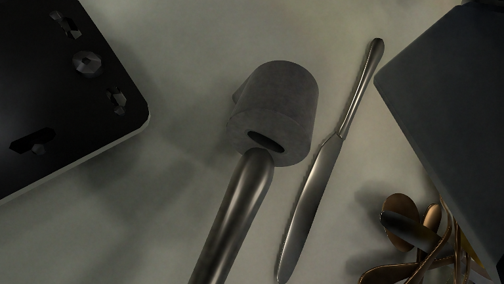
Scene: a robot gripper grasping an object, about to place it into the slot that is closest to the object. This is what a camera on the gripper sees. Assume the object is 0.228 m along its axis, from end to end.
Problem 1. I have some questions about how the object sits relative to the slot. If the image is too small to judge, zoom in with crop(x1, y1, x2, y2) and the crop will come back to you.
crop(170, 84, 370, 284)
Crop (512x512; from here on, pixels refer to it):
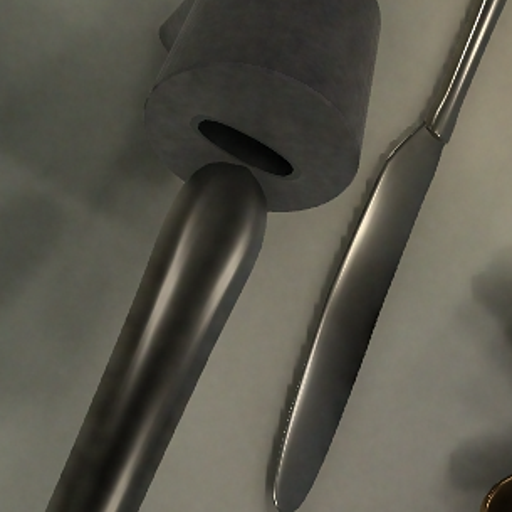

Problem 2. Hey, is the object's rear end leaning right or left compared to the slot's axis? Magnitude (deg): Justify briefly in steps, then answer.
Leading end at (240, 171)
30 mm back along its center line: (175, 325)
If it were straight, that would be at (189, 330)
The difference has a component of 15.3 px left
At about 6.82 px/mm, that's 15.3 / 6.82 = 2.2 mm
Its rear end leans asin(2.2 / 30) = 4° that way, so its leading end points right
=> left, 4 degrees

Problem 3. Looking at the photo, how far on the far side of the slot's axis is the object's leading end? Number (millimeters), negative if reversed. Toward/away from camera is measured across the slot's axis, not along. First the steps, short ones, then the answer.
Leading end at (240, 171), slot at (246, 148)
Gap along the axis ≈ 3.1 mm
Pushed straight in, it lands at (244, 158)
Its miss has a component of 9.1 px away from the camera
Scale that way ≈ 3.38 px/mm
Offset = 9.1 / 3.38 = 2.7 mm
=> +2.7
